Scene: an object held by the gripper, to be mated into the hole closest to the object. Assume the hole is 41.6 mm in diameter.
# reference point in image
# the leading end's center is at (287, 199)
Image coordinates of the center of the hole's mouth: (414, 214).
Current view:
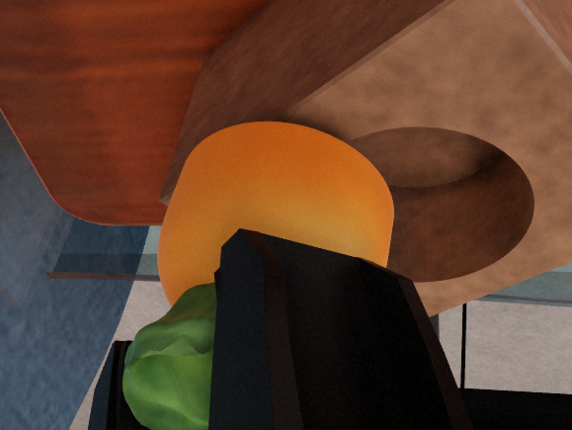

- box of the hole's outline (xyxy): [300, 127, 534, 282]
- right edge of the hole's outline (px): (530, 223)
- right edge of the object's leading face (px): (393, 213)
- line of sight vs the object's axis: 47 deg
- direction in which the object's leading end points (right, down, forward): [0.18, -0.75, 0.64]
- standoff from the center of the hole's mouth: 0.005 m
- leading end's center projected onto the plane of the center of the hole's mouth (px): (290, 179)
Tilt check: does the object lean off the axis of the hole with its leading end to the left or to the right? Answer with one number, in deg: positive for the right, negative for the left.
4
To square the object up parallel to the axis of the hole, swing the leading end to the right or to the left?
left
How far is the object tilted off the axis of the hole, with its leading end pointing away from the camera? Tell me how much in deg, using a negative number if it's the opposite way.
1
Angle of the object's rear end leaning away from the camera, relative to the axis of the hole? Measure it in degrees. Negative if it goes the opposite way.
-1
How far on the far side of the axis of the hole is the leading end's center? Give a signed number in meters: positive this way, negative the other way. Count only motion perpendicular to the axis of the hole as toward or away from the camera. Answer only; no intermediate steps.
-0.007
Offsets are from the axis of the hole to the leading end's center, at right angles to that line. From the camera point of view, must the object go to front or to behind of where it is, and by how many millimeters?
To behind, 7 mm
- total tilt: 4 deg
